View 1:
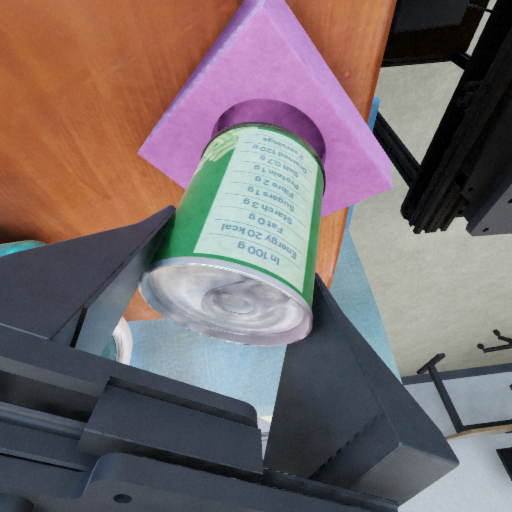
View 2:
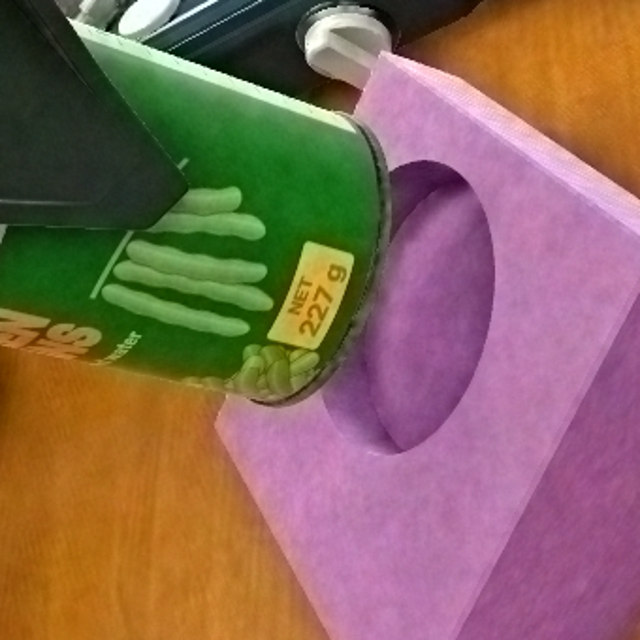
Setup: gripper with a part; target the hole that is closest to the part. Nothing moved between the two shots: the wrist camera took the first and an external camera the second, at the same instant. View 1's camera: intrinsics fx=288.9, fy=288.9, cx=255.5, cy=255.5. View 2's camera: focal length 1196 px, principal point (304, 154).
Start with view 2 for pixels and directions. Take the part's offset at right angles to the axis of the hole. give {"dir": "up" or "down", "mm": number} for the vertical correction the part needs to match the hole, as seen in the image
{"dir": "down", "mm": 5.6}
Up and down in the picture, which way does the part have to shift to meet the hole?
Down
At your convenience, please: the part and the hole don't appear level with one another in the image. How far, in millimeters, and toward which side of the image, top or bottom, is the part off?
Toward the top, 5.6 mm
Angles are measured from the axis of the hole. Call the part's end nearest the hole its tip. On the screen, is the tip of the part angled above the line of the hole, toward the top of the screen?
No
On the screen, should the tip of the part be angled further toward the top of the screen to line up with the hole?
Yes
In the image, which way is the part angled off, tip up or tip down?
Tip down
